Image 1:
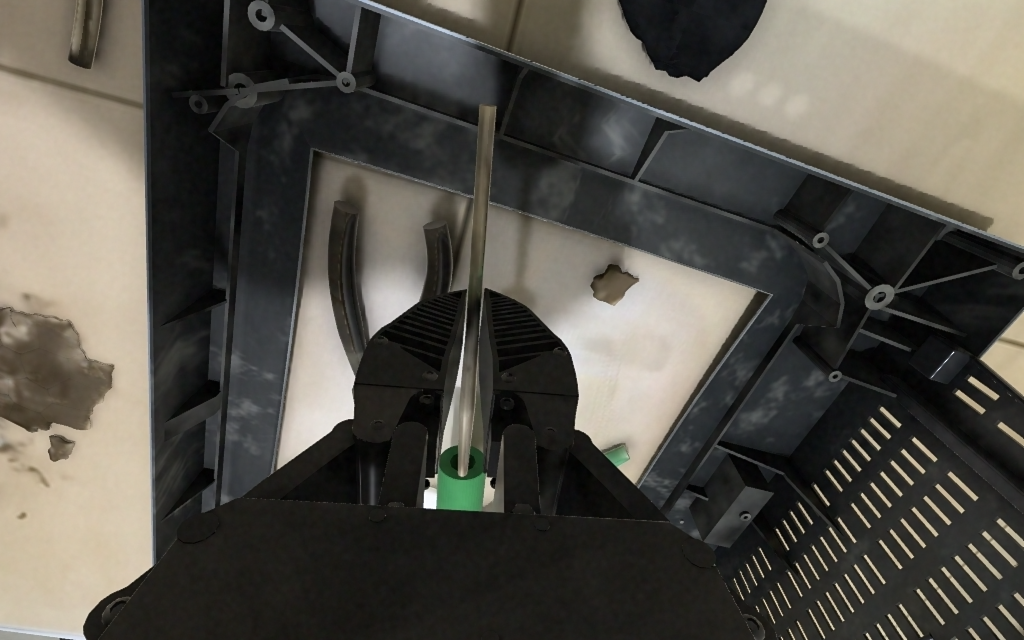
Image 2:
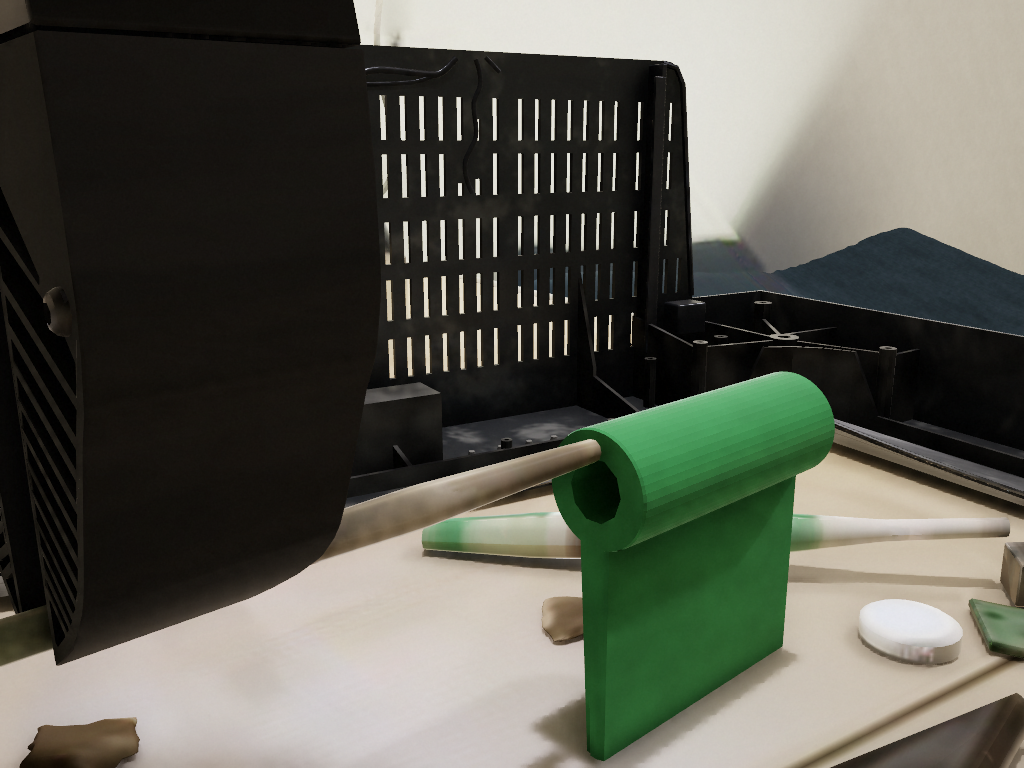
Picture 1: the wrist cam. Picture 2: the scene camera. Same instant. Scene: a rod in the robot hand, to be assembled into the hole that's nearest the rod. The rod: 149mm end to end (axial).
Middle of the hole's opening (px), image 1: [462, 461]
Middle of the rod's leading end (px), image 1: [462, 473]
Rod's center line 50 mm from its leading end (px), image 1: [469, 379]
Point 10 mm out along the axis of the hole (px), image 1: [464, 444]
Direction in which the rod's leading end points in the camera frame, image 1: [-0.10, 0.87, 0.48]
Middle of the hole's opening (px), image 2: [595, 490]
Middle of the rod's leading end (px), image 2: [592, 450]
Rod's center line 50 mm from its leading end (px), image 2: [339, 532]
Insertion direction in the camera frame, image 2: [0.74, -0.17, 0.65]
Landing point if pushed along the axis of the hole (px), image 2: [594, 450]
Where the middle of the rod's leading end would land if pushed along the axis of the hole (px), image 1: [462, 474]

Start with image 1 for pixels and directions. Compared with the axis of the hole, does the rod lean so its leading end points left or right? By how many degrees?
Right, 0.4°

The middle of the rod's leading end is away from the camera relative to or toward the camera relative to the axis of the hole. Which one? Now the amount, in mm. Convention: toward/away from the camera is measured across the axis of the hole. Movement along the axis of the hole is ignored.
Toward, 7.3 mm

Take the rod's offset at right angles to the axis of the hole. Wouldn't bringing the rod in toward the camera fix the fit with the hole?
No

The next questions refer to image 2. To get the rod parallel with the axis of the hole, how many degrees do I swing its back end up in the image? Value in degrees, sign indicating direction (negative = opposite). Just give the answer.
0.3
